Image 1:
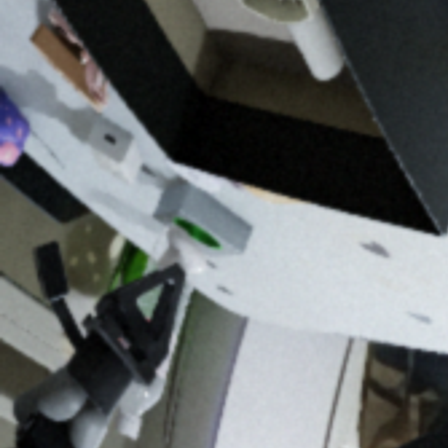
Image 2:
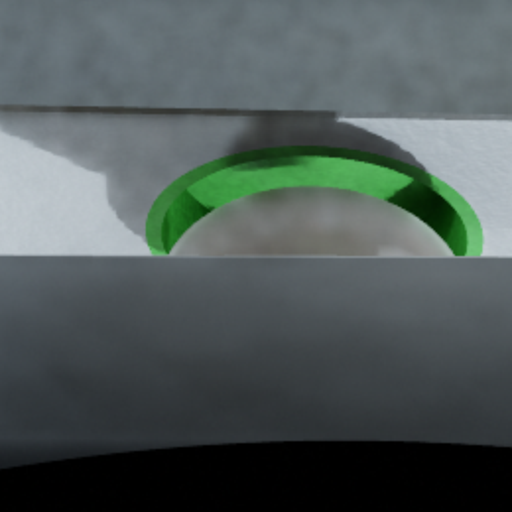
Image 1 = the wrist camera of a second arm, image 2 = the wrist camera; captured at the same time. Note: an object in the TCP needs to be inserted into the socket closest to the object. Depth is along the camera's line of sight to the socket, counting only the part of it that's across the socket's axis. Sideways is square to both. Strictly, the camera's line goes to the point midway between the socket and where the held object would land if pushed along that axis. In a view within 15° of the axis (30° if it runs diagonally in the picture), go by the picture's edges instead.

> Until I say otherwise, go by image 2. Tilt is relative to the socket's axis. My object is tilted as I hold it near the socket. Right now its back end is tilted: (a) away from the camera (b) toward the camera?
b
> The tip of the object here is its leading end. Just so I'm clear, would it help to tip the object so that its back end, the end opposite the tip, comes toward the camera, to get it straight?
No
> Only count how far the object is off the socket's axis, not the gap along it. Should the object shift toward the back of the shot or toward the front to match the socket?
Toward the back
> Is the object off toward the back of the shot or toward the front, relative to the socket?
Toward the front
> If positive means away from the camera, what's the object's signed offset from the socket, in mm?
-3.2 mm
